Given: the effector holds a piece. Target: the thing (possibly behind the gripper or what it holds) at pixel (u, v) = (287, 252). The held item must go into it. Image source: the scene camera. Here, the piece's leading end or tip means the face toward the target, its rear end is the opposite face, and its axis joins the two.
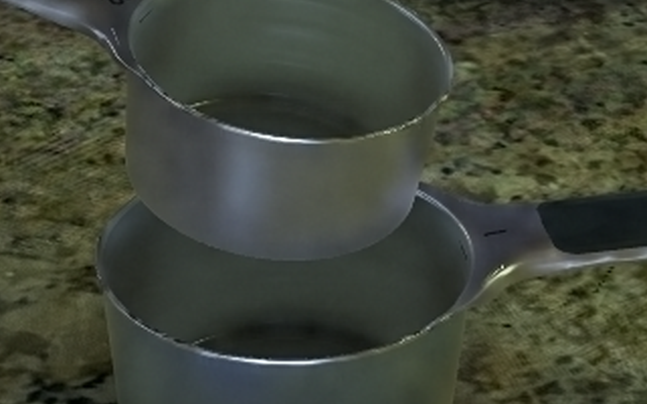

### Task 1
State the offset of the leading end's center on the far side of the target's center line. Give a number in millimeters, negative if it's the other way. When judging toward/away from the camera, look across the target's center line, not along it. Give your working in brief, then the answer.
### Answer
Leading end at (269, 178), target at (287, 252)
Gap along the axis ≈ 16.4 mm
Pushed straight in, it lands at (269, 240)
Its miss has a component of 12.2 px away from the camera
Scale that way ≈ 2.34 px/mm
Offset = 12.2 / 2.34 = 5.2 mm
So: 5.2
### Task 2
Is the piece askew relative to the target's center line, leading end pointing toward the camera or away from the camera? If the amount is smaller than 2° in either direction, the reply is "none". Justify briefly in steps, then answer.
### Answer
Leading end at (269, 178)
30 mm back along its center line: (287, 66)
If it were straight, that would be at (271, 61)
The difference has a component of 3.8 px toward the camera
At about 2.14 px/mm, that's 3.8 / 2.14 = 1.8 mm
Its rear end leans asin(1.8 / 30) = 3° that way, so its leading end points away from the camera
So: Away
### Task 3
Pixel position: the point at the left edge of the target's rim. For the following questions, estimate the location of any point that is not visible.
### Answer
(101, 251)
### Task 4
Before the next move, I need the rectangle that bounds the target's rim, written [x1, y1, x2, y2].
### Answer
[102, 159, 471, 357]
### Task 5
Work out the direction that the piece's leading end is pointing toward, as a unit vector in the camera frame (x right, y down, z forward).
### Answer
[-0.15, 0.86, 0.49]
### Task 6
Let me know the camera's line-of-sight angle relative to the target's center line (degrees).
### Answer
58°
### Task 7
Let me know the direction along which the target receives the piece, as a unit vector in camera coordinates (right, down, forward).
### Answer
[-0.03, 0.90, 0.45]
